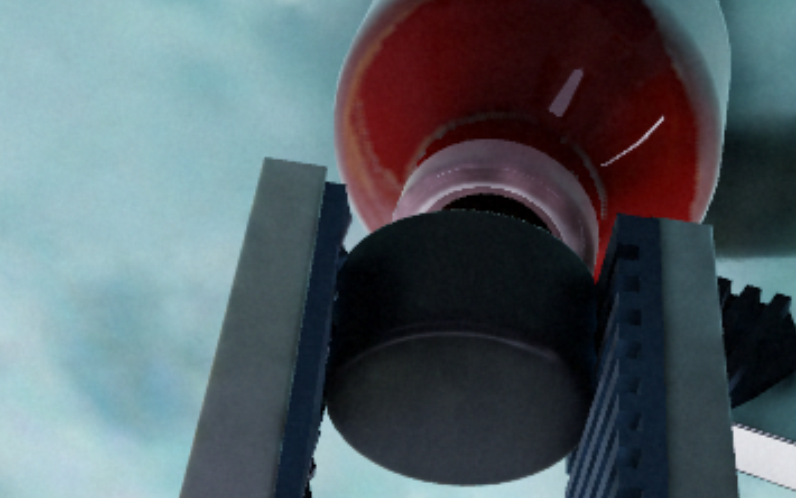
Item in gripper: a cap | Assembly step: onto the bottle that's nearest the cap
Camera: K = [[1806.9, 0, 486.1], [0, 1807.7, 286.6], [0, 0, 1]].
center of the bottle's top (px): (490, 257)
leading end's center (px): (466, 299)
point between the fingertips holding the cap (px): (470, 284)
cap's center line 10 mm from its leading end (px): (460, 380)
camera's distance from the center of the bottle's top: 18.8 cm
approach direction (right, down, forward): [0.16, -0.53, 0.83]
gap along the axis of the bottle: 0.012 m
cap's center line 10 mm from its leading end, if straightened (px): (448, 358)
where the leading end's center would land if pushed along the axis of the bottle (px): (486, 236)
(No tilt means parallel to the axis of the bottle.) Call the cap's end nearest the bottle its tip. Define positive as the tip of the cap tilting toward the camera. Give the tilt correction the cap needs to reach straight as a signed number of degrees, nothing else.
-14
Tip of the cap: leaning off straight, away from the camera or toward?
Toward
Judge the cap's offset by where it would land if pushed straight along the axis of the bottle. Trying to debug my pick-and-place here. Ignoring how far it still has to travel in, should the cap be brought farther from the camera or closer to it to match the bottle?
Farther
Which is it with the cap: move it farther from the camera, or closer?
Move it farther from the camera, 2 mm.
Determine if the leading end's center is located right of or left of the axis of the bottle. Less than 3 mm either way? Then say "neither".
neither
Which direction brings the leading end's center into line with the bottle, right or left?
right
